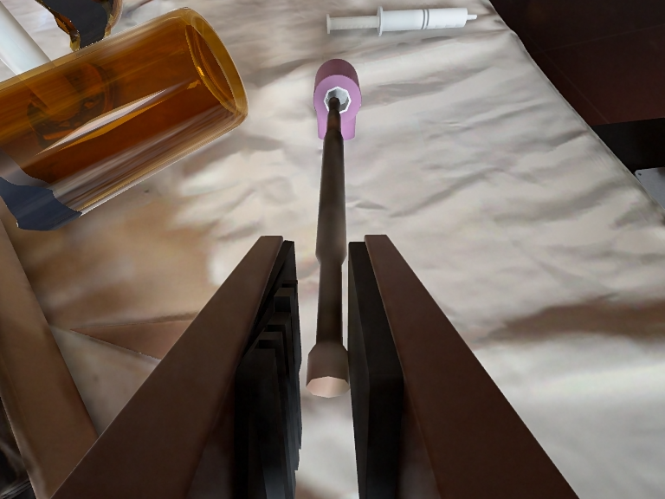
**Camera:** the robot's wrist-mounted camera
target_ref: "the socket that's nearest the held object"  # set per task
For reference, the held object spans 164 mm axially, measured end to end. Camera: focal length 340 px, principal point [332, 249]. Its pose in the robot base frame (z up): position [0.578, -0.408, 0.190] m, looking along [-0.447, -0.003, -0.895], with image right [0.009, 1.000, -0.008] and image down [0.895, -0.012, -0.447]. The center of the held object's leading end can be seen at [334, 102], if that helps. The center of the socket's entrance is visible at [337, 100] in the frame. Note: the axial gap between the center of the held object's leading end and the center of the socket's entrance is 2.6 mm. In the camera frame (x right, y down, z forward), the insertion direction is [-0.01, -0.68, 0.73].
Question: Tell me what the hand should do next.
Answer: It's lined up and straight, so push it straight in.
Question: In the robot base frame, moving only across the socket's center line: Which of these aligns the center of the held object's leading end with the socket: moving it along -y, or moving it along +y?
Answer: +y
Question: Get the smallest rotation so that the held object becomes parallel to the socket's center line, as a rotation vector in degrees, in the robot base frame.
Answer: [0, 1, 1]
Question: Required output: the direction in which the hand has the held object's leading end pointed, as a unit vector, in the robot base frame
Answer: [-0.93, 0.02, -0.37]
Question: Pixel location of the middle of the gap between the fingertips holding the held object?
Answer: [324, 300]
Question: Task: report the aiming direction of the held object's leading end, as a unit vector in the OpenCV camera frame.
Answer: [0.01, -0.67, 0.74]
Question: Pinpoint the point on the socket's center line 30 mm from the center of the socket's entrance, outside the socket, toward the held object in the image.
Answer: [338, 122]
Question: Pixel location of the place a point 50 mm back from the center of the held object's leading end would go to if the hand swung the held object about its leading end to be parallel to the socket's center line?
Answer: [335, 143]
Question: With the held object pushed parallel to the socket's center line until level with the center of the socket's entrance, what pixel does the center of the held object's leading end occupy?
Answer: [334, 100]
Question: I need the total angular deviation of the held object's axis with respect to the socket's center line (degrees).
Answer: 2 deg
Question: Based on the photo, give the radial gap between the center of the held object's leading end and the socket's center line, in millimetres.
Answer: 2 mm
